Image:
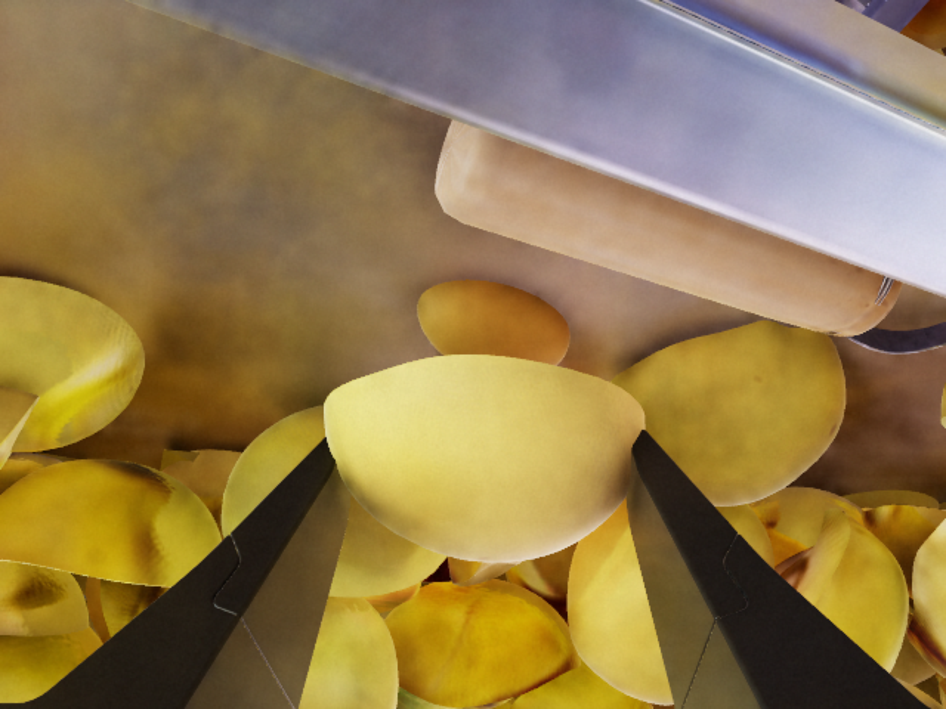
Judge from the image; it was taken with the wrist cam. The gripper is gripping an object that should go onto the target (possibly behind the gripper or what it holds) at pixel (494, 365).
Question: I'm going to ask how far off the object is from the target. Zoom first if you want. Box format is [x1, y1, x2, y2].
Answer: [250, 170, 740, 660]
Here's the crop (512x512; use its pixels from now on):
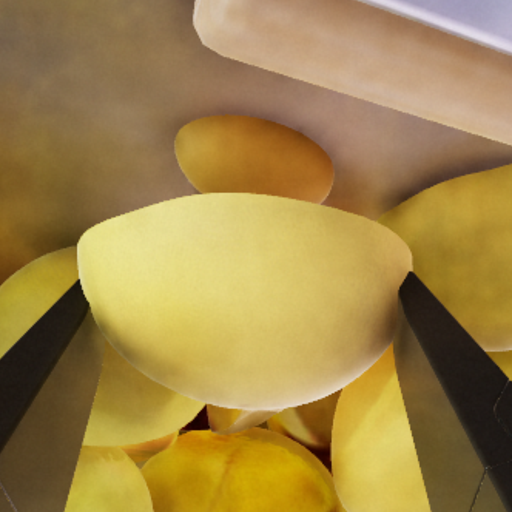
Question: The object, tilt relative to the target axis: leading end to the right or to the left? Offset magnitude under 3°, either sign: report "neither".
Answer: neither
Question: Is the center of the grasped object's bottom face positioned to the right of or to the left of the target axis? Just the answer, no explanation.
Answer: Left
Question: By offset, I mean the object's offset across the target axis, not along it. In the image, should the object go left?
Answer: No
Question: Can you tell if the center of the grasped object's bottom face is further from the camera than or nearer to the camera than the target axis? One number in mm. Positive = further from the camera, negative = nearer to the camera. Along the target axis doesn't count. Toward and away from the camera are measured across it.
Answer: -8.1
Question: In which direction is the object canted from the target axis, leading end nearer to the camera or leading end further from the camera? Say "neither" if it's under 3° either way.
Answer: Nearer
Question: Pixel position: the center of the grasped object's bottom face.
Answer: (248,262)
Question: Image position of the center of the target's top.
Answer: (255,204)
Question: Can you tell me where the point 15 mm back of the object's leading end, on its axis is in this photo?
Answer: (249,333)
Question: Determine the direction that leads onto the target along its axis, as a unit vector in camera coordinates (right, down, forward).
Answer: [0.01, -0.81, 0.59]
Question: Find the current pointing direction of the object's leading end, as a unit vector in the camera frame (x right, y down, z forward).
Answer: [-0.01, -0.89, 0.45]
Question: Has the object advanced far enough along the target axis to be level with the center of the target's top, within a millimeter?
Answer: No
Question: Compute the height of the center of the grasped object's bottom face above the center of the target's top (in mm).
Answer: 20.2
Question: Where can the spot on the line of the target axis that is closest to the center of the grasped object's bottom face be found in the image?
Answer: (256,281)
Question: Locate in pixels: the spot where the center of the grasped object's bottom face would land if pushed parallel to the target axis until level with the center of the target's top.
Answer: (247,183)
